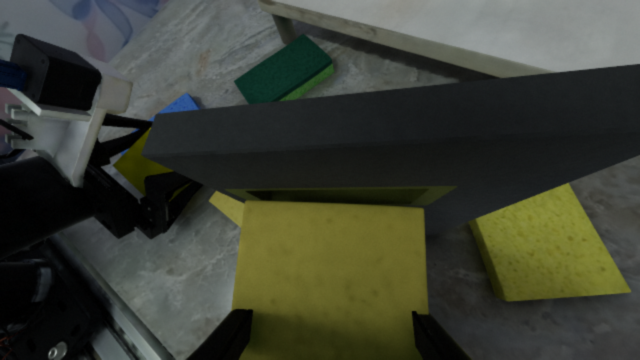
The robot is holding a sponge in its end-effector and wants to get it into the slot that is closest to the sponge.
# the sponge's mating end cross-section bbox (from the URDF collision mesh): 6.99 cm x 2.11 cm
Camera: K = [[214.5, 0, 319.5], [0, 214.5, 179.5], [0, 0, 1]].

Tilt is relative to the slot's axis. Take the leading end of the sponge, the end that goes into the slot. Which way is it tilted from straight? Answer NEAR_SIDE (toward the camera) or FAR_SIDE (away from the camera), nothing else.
NEAR_SIDE
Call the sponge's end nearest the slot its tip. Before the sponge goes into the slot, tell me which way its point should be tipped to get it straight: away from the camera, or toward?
Away
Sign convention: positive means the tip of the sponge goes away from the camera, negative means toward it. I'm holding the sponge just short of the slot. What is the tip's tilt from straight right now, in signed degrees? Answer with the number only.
-4
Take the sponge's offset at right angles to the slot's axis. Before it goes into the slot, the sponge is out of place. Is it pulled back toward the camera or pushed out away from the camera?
Pushed out
